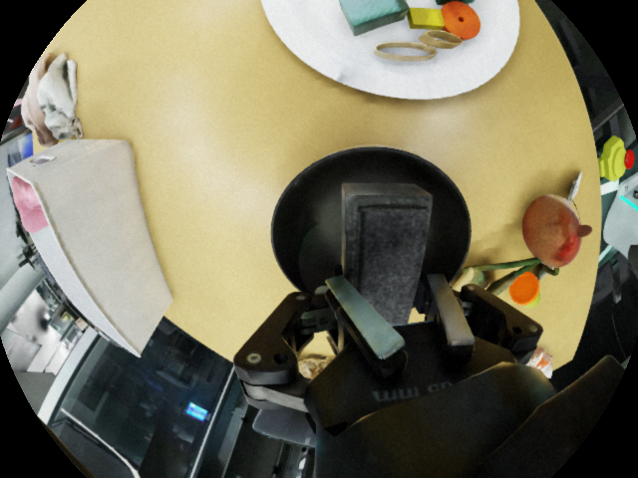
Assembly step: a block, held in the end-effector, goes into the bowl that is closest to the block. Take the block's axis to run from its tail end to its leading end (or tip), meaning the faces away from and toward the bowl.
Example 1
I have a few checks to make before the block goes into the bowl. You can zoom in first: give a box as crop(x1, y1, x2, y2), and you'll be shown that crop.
crop(210, 80, 530, 400)
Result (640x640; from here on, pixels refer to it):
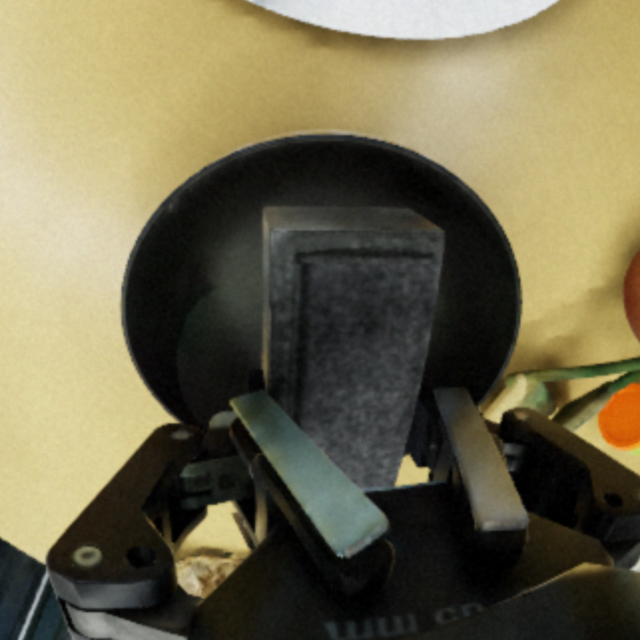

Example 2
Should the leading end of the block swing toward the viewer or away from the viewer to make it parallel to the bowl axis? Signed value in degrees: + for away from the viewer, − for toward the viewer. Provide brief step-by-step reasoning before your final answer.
If it were straight, the block would be seen about 42° from end-on
It's seen about 34° from end-on
Its tail end leans 42 - 34 = 8° toward the viewer, so its leading end points away from the viewer
Answer: -8

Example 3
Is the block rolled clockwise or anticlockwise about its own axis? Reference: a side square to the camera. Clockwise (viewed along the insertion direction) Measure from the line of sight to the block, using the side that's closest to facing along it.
clockwise

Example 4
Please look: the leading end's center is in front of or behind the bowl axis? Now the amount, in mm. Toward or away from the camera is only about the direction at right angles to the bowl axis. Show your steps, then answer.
Leading end at [327, 371], bowl at [322, 346]
Gap along the axis ≈ 16.3 mm
Pushed straight in, it lands at [327, 344]
Its miss has a component of 1.6 px toward the viewer
Scale that way ≈ 1.93 px/mm
Offset = 1.6 / 1.93 = 0.8 mm
Answer: 0.8 mm in front

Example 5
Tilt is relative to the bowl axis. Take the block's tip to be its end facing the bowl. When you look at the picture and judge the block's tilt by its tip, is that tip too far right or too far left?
The tip is too far left.

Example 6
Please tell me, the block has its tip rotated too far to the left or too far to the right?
Too far to the left.
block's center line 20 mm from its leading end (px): [337, 402]
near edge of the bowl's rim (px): [311, 141]
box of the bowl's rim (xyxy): [126, 141, 516, 467]
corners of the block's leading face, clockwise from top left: [262, 205], [409, 207], [366, 483], [259, 488]
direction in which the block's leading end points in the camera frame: [0.03, -0.43, 0.90]
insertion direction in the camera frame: [0.17, -0.57, 0.80]
